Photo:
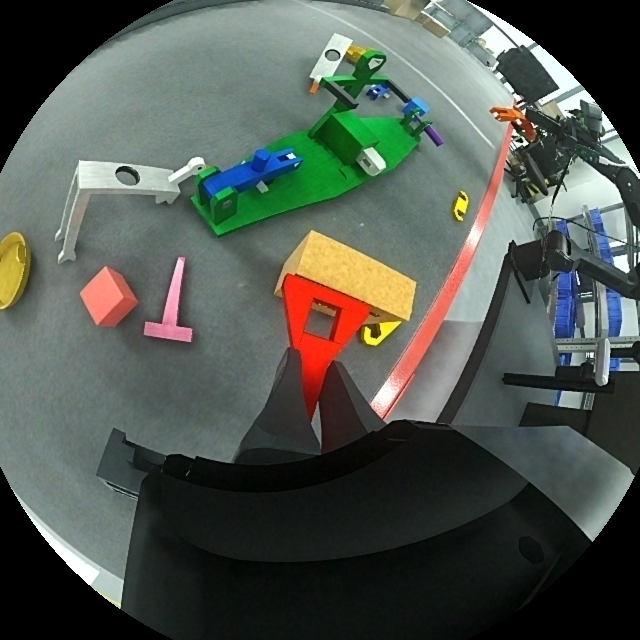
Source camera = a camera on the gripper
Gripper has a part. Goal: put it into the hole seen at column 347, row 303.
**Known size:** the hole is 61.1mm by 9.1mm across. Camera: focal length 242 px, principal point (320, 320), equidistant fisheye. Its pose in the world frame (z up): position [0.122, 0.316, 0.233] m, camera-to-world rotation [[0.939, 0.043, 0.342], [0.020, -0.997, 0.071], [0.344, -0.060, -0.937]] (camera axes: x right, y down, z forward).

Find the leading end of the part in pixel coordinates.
(329, 290)
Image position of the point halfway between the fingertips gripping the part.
(309, 366)
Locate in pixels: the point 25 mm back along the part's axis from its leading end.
(319, 327)
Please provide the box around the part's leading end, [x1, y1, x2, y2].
[284, 272, 371, 307]
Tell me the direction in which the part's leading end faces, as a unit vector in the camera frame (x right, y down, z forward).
[0.27, -0.95, 0.16]
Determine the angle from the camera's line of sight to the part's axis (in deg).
73 deg
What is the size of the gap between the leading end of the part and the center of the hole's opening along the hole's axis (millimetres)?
3.4 mm
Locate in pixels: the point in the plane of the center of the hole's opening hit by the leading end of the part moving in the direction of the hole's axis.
(331, 286)
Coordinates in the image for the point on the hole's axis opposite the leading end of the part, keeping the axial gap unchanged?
(346, 308)
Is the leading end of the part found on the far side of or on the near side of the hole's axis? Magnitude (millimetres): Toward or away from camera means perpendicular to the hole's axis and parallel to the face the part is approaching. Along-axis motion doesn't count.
Hard to tell from this view: probably between 38.0 mm to the near side and 25.0 mm to the near side. I'd look again from closer, or from another side.
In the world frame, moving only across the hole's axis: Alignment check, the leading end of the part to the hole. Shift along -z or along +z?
-z
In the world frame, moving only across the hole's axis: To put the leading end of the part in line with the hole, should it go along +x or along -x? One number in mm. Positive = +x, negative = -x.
24.2
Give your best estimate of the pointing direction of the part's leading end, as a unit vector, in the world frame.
[0.27, 0.96, 0.00]
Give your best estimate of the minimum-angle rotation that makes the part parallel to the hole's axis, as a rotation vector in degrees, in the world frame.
[0, 0, 0]
